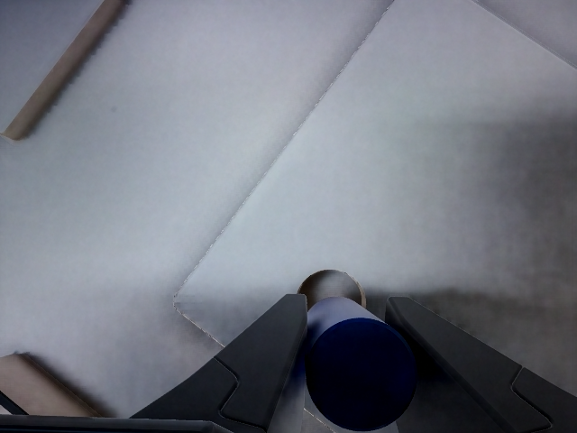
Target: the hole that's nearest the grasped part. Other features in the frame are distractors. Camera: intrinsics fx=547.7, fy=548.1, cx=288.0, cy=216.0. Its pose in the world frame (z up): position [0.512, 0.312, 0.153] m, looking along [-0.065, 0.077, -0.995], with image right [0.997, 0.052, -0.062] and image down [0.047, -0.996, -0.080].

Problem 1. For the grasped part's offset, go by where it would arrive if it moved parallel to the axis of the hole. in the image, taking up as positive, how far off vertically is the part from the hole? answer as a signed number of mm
-5.9 mm
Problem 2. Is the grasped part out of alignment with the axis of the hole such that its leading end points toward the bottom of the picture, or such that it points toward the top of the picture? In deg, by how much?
0 degrees
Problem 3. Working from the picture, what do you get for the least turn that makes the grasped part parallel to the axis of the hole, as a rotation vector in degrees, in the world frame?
[0, -2, 0]
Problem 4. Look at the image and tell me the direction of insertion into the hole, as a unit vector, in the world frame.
[0.00, 0.00, -1.00]
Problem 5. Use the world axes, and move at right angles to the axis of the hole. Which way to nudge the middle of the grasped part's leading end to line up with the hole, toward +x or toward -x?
-x
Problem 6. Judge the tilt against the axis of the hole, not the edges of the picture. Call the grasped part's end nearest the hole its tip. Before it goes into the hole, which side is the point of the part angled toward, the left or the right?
It's angled toward the left.
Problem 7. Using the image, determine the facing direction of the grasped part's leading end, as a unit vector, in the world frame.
[-0.04, -0.01, -1.00]
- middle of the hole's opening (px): (330, 304)
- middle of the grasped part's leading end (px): (336, 330)
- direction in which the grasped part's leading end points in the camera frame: [0.02, 0.08, 1.00]
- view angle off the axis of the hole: 5 degrees
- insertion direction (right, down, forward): [0.06, 0.08, 0.99]
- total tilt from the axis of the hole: 3 degrees
